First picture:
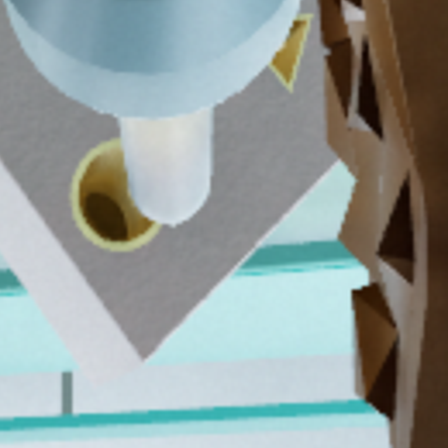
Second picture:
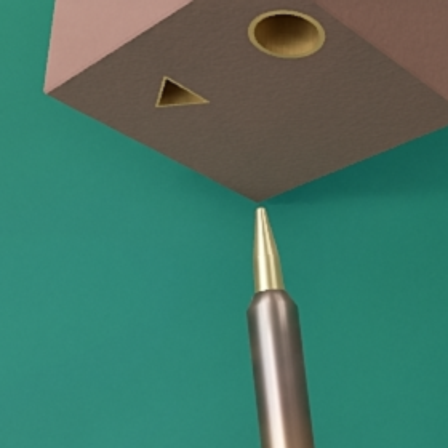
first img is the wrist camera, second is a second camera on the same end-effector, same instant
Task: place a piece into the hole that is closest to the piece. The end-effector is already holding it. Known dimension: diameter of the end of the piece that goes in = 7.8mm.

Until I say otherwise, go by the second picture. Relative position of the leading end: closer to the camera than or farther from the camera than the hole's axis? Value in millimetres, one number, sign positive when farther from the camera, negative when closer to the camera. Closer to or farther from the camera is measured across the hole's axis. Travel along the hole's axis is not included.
-7.2

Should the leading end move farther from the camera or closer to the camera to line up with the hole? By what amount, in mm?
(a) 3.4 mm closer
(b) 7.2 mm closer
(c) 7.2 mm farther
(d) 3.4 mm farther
c

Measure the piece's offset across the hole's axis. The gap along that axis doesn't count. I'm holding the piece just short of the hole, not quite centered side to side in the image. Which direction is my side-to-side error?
Leftward.

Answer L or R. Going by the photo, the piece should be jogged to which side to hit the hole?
R

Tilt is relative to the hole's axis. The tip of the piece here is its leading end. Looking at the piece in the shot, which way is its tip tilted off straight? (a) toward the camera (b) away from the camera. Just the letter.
a

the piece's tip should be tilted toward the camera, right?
no
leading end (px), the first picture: (172, 219)
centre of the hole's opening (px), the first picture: (121, 193)
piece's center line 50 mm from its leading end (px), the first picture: (162, 62)
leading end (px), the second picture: (260, 207)
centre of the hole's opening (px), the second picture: (286, 35)
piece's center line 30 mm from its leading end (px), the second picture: (282, 400)
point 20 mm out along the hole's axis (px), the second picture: (278, 144)
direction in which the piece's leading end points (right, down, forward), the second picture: [-0.11, -0.98, 0.15]
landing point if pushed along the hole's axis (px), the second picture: (275, 5)
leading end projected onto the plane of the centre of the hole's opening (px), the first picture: (128, 260)

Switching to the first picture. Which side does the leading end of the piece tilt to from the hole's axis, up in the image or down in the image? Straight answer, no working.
down

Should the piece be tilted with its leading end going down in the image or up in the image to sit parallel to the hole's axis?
up
